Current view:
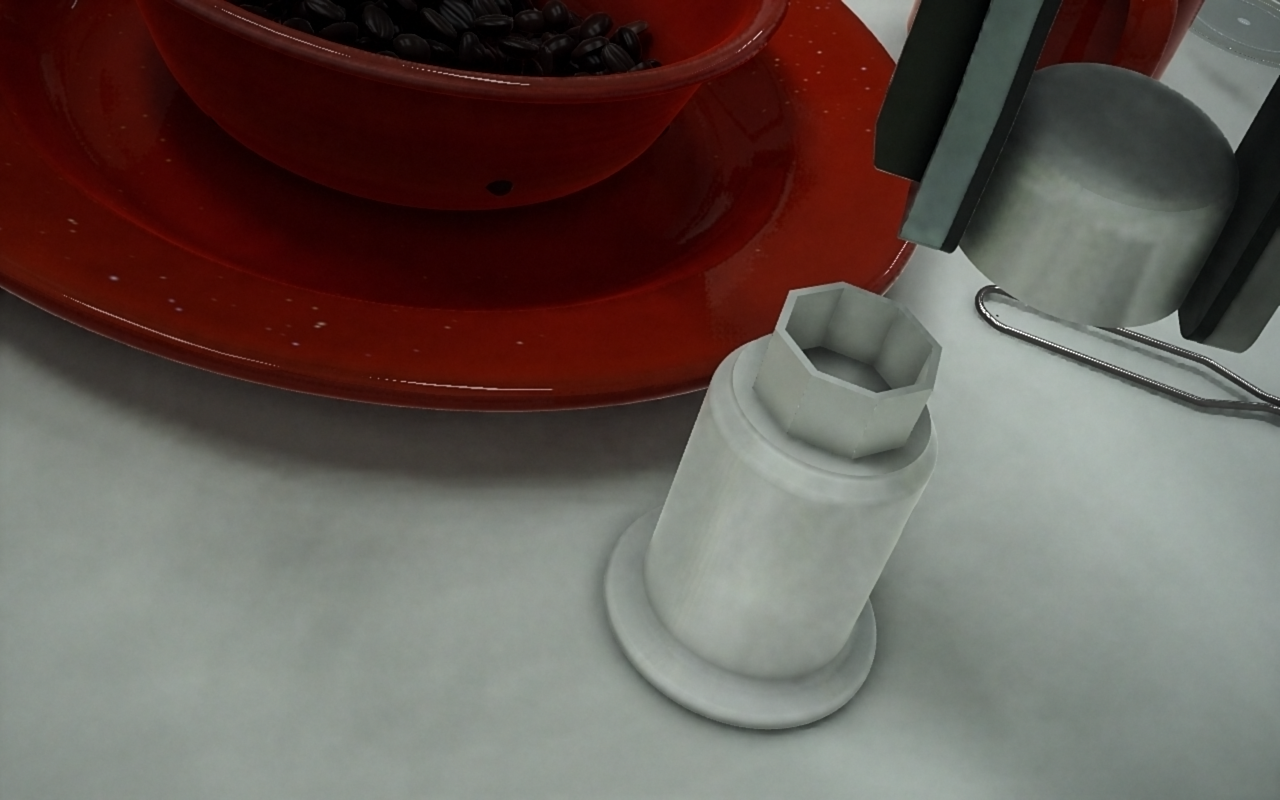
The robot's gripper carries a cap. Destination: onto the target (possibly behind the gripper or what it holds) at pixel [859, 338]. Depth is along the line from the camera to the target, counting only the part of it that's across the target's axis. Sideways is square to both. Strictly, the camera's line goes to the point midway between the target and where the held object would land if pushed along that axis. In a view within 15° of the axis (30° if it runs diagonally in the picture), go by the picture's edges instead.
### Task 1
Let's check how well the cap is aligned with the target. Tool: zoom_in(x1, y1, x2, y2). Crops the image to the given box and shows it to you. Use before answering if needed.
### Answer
zoom_in(520, 0, 1280, 760)
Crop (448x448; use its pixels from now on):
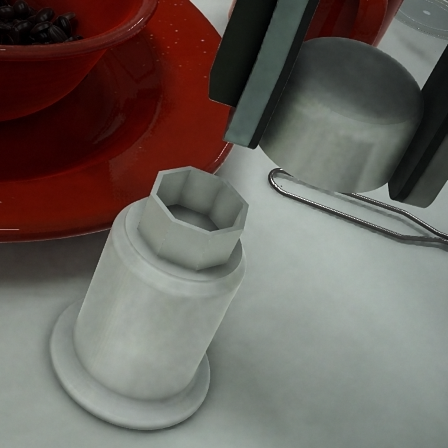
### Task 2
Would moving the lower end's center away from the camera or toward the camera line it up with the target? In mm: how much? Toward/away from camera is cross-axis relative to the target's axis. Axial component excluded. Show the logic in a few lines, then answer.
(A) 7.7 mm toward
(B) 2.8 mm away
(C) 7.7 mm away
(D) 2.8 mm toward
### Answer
Lower end at (324, 137), target at (200, 199)
Gap along the axis ≈ 34.0 mm
Pushed straight on, it lands at (262, 249)
Its miss has a component of 18.8 px toward the camera
Scale that way ≈ 2.45 px/mm
Offset = 18.8 / 2.45 = 7.7 mm
Final answer: C
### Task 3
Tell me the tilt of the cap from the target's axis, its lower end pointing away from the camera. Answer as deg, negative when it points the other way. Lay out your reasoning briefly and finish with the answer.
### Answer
Lower end at (324, 137)
10 mm back along its center line: (343, 101)
If it were straight, that would be at (345, 98)
The difference has a component of 2.8 px toward the camera
At about 2.26 px/mm, that's 2.8 / 2.26 = 1.2 mm
Its upper end leans asin(1.2 / 10) = 7° that way, so its lower end points away from the camera
Final answer: 7
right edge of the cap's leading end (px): (396, 169)
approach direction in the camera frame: [-0.22, 0.71, 0.67]
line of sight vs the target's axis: 54°
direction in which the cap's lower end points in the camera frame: [-0.16, 0.64, 0.75]
